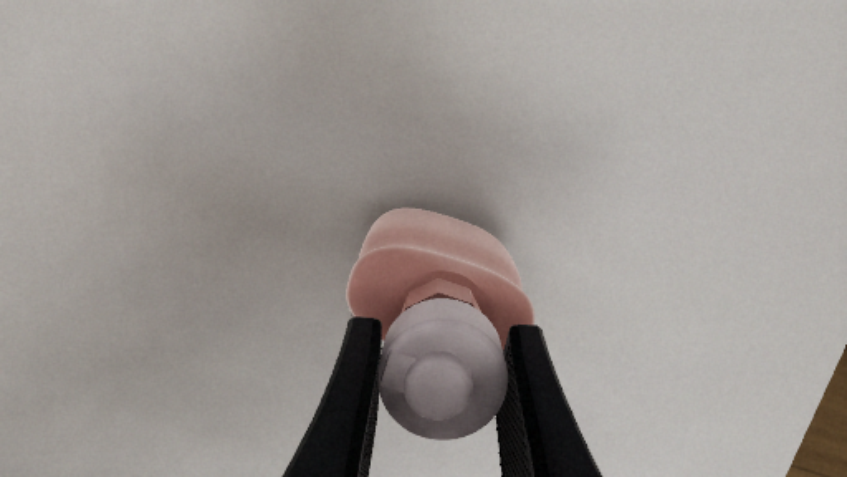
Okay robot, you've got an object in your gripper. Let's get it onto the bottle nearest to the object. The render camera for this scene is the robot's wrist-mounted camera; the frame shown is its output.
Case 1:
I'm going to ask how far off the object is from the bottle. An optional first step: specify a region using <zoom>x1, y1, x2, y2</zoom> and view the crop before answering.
<zoom>320, 220, 530, 430</zoom>
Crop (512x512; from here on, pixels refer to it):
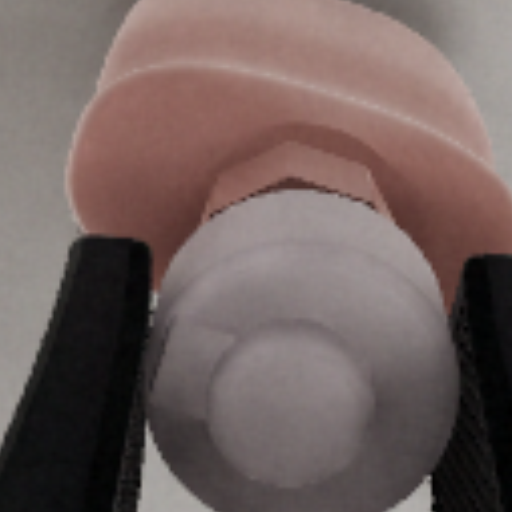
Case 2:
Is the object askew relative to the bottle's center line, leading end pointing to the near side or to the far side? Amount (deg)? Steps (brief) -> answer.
Leading end at (299, 323)
10 mm back along its center line: (300, 371)
If it were straight, that would be at (300, 366)
The difference has a component of 5.8 px to the far side
At about 11.65 px/mm, that's 5.8 / 11.65 = 0.5 mm
Its rear end leans asin(0.5 / 10) = 3° that way, so its leading end points to the near side
Answer: 3° to the near side
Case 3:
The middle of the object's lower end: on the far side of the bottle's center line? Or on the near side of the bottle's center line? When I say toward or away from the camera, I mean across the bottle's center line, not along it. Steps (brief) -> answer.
Leading end at (299, 323), bottle at (298, 286)
Gap along the axis ≈ 1.0 mm
Pushed straight on, it lands at (299, 320)
Its miss has a component of 33.2 px to the far side
Scale that way ≈ 10.85 px/mm
Offset = 33.2 / 10.85 = 3.1 mm
Answer: Far side
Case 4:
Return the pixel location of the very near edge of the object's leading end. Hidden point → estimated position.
(296, 185)
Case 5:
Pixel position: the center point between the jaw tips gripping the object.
(298, 303)
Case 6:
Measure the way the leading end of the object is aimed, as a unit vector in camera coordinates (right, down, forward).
[0.02, -0.22, 0.98]
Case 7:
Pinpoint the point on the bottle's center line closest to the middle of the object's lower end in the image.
(298, 290)
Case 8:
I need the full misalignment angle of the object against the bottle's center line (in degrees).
3
